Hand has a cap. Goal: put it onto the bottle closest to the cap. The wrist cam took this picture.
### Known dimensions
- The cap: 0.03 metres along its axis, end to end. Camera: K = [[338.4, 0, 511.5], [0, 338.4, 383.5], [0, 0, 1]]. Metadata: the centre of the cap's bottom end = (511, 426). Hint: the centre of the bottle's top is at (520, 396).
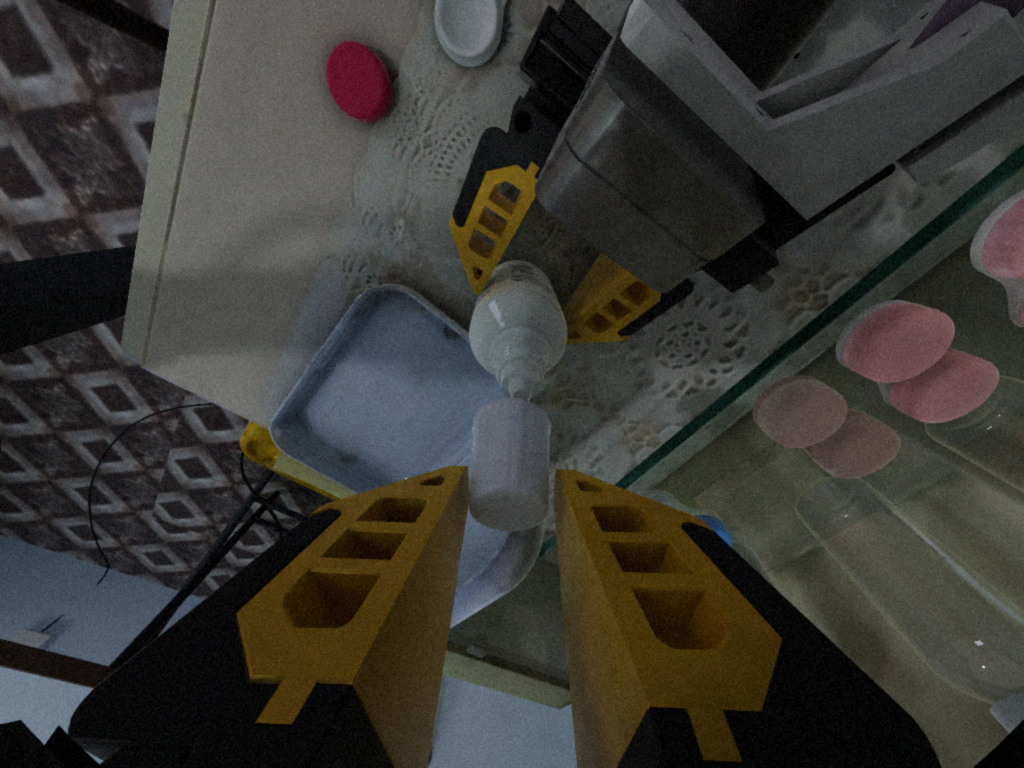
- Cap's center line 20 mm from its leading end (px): (509, 478)
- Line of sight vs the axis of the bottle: 31°
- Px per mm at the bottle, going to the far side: 2.7
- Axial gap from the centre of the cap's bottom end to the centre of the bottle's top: 5.3 mm
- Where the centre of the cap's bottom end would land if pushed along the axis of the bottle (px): (511, 416)

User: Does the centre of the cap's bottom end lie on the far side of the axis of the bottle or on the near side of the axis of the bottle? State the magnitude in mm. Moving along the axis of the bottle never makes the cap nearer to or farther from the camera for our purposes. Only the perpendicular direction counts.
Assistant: 8.1 mm to the far side

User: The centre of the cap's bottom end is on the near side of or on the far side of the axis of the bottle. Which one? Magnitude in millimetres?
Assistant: 8.1 mm to the far side

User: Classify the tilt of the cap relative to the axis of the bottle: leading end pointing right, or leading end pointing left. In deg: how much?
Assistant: 1° right

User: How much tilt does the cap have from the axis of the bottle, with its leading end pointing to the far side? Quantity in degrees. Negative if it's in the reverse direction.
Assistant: -8

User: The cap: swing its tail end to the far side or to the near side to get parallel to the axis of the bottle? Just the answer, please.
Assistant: Near side

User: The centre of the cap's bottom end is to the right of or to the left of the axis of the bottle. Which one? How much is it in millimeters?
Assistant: 3.0 mm left
